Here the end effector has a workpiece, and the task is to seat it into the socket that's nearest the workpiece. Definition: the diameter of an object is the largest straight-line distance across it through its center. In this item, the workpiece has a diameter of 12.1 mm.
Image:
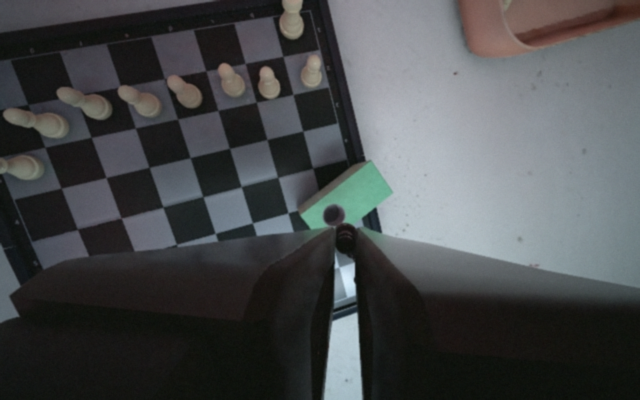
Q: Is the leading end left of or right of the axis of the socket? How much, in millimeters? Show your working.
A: Leading end at [345, 235], socket at [334, 215]
Gap along the axis ≈ 26.9 mm
Pushed straight in, it lands at [333, 224]
Its miss has a component of 0.5 px left
Scale that way ≈ 1.6 px/mm
Offset = 0.5 / 1.6 = 0.3 mm
So: 0.3 mm left
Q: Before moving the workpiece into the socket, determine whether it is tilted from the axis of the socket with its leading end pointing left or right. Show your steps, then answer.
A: Leading end at [345, 235]
20 mm back along its center line: [345, 245]
If it were straight, that would be at [358, 247]
The difference has a component of 12.8 px left
At about 2.45 px/mm, that's 12.8 / 2.45 = 5.2 mm
Its back end leans asin(5.2 / 20) = 15° that way, so its leading end points right
So: right
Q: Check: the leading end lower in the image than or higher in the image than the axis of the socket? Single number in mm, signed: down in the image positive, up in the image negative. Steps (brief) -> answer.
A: Leading end at [345, 235], socket at [334, 215]
Gap along the axis ≈ 26.9 mm
Pushed straight in, it lands at [333, 224]
Its miss has a component of 8.6 px down in the image
Scale that way ≈ 1.61 px/mm
Offset = 8.6 / 1.61 = 5.3 mm
So: 5.3
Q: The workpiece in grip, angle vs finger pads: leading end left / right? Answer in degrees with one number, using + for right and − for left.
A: -1
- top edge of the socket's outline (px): [334, 204]
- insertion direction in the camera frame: [-0.15, -0.08, 0.99]
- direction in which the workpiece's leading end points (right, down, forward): [0.12, -0.04, 0.99]
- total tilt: 15°
